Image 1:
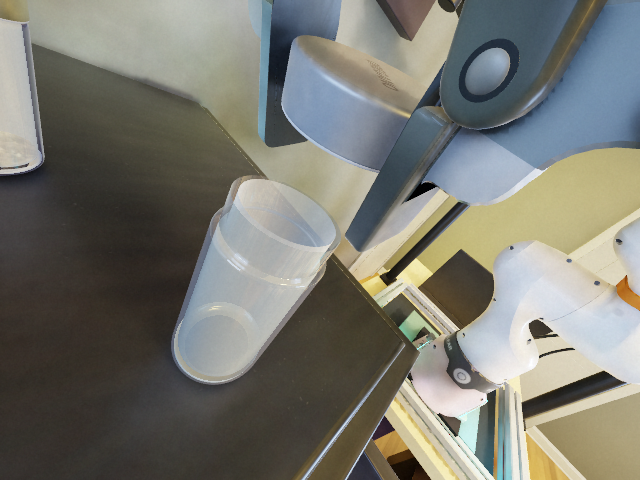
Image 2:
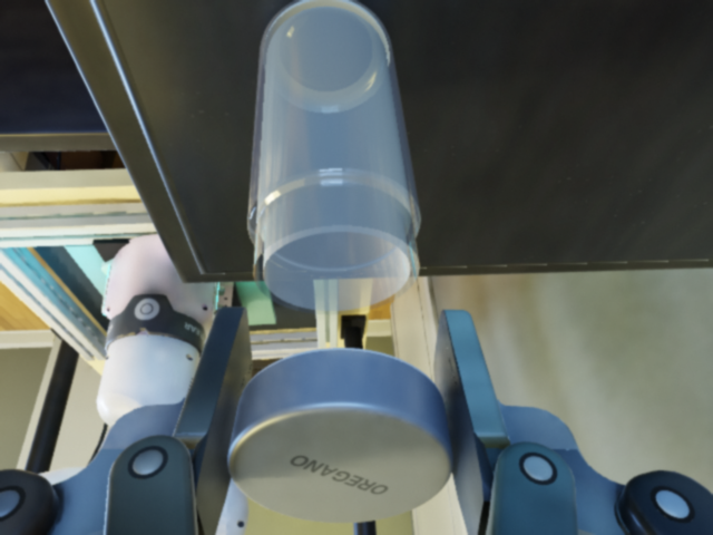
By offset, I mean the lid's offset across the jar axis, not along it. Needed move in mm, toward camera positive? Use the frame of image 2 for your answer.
7.8 mm

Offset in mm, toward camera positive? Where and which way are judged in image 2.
-7.8 mm

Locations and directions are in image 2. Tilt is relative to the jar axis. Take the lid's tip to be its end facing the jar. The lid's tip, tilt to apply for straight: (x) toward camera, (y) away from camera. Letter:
x

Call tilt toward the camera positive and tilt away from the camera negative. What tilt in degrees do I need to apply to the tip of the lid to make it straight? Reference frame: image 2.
+18°

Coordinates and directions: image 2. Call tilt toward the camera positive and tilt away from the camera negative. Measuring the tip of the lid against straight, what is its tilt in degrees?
-18°

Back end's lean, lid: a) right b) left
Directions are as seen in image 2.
b

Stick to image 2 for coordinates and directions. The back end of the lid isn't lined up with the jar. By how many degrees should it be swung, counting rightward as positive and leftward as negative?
+3°

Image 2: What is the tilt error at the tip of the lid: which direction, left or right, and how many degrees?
Right, 3°
